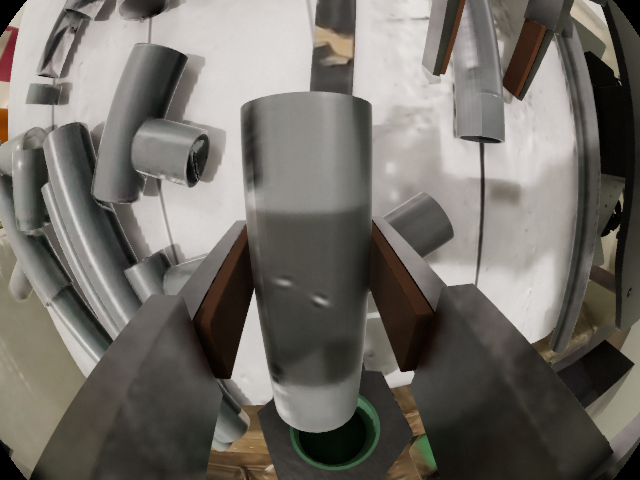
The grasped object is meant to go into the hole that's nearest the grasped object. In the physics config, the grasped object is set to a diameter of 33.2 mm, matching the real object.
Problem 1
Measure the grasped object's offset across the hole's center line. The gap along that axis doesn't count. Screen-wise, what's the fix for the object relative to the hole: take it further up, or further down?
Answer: Take it further down on the screen.
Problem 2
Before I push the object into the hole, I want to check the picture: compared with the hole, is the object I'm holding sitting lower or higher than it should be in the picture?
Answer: higher
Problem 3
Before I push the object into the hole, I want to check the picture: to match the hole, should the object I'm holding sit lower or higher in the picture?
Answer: lower
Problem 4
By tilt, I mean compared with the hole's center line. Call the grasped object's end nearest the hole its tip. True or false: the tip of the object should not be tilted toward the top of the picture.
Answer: False
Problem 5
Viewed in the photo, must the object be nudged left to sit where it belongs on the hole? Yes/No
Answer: No
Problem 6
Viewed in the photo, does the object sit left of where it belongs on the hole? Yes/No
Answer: Yes
